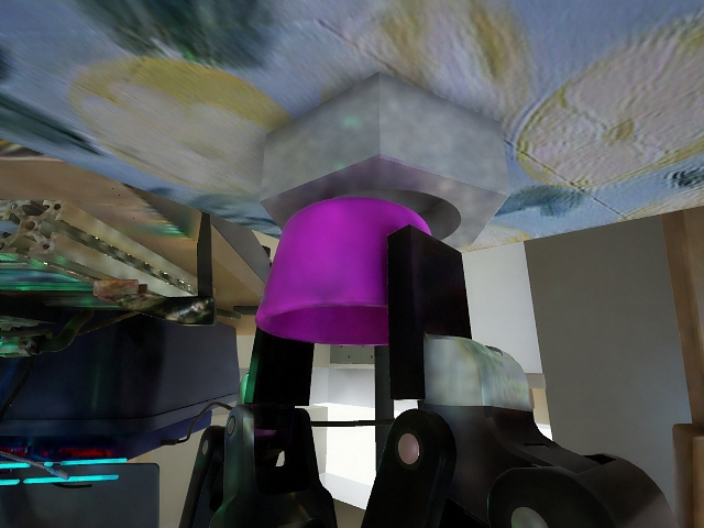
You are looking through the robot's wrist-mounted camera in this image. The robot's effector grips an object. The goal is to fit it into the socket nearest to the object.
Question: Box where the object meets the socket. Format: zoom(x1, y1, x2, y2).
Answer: zoom(160, 60, 530, 430)
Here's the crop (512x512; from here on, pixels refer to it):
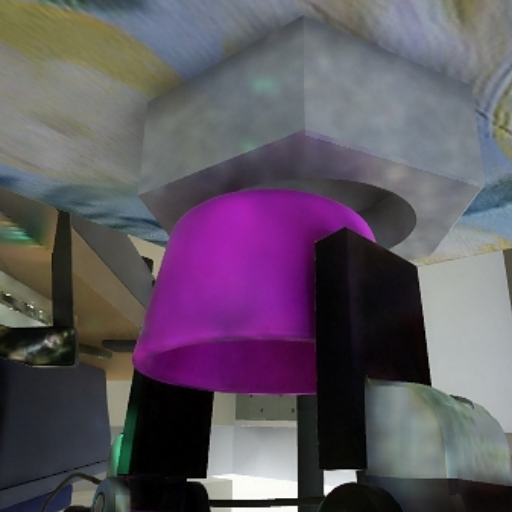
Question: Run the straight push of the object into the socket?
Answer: No. Tilt the object's rear end 6° to the far side, pivoting on its leading end. Shift the object 9.1 mm right and 13.0 mm to the far side. Then slide it straight in.
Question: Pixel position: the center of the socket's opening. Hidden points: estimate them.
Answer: (306, 231)
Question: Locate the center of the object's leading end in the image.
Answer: (271, 237)
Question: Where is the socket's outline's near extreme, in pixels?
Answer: (310, 178)
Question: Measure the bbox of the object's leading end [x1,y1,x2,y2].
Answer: [177, 182, 366, 275]
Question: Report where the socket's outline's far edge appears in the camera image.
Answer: (303, 265)
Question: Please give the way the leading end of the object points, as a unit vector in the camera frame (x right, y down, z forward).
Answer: [0.02, -0.92, 0.39]
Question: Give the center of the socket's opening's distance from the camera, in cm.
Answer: 13.0 cm
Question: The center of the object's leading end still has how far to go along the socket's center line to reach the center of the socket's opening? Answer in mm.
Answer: 7.1 mm
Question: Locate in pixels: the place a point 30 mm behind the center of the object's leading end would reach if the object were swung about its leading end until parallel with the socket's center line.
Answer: (271, 358)
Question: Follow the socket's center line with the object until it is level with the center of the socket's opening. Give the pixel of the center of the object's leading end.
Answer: (272, 211)
